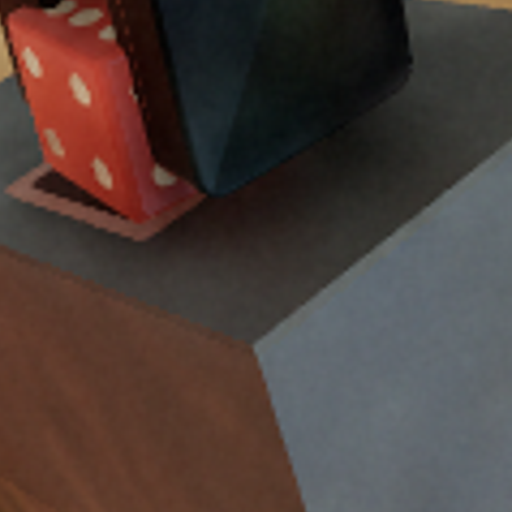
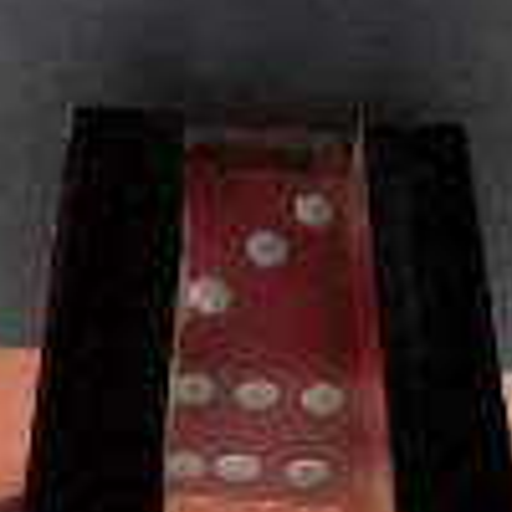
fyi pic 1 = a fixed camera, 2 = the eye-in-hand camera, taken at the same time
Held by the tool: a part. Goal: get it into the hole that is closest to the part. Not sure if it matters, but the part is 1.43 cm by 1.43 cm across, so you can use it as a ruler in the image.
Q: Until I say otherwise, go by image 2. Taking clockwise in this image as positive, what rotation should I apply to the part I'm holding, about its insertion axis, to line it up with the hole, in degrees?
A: -9.1°
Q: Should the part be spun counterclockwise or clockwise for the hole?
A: Counterclockwise
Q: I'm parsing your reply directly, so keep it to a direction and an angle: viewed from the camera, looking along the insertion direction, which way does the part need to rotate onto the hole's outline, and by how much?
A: counterclockwise 9.1°
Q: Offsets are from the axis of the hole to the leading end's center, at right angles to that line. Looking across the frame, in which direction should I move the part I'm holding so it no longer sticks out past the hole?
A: To the left.
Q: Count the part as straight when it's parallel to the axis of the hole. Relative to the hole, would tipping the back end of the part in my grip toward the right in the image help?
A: No
